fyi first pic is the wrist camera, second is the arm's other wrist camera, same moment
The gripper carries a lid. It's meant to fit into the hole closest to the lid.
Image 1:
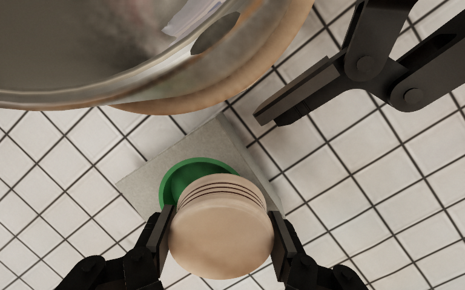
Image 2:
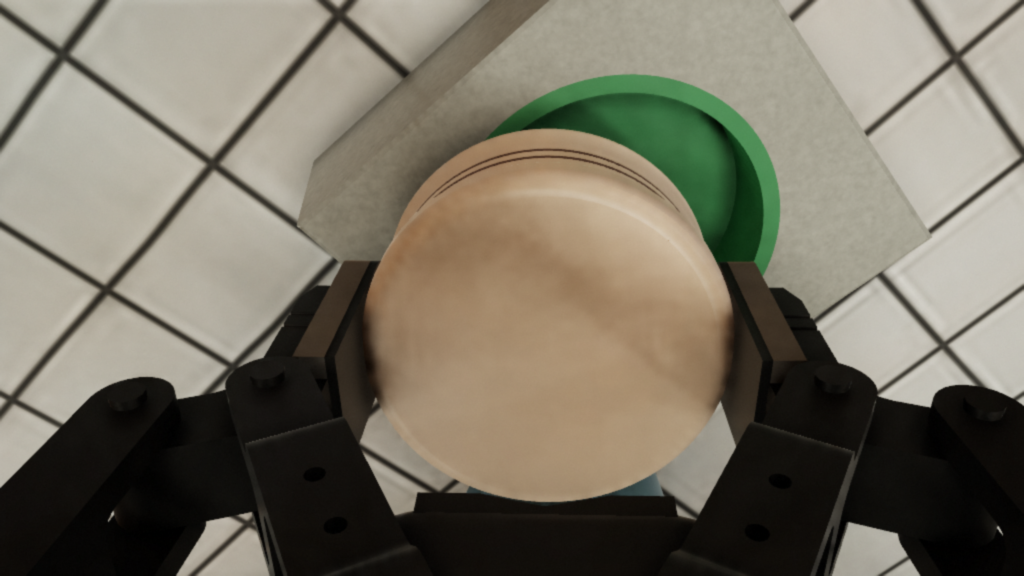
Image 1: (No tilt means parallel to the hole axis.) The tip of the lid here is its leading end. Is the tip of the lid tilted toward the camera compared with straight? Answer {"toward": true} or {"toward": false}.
{"toward": true}
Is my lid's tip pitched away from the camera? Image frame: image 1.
No.
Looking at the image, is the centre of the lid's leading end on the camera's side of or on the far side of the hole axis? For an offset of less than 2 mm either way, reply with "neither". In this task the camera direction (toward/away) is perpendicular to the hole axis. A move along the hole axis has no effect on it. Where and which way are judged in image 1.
Camera's side
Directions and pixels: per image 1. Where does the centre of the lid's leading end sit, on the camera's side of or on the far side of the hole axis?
Camera's side
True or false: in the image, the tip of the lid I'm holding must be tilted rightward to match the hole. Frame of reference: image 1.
True
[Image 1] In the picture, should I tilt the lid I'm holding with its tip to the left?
No
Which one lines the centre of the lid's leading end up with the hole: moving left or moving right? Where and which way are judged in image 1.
Left
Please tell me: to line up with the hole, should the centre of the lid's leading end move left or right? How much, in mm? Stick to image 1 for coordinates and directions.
Left, 16 mm
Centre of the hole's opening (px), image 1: (203, 201)
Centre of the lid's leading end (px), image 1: (221, 211)
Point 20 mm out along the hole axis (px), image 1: (197, 215)
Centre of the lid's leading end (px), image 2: (547, 284)
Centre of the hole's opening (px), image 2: (613, 241)
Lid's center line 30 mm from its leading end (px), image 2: (546, 356)
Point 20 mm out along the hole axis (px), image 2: (633, 289)
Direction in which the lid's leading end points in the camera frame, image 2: [0.04, -0.41, 0.91]
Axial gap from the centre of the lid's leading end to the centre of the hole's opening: 13 mm
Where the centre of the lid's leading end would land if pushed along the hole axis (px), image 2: (539, 253)
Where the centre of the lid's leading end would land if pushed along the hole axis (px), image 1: (224, 201)
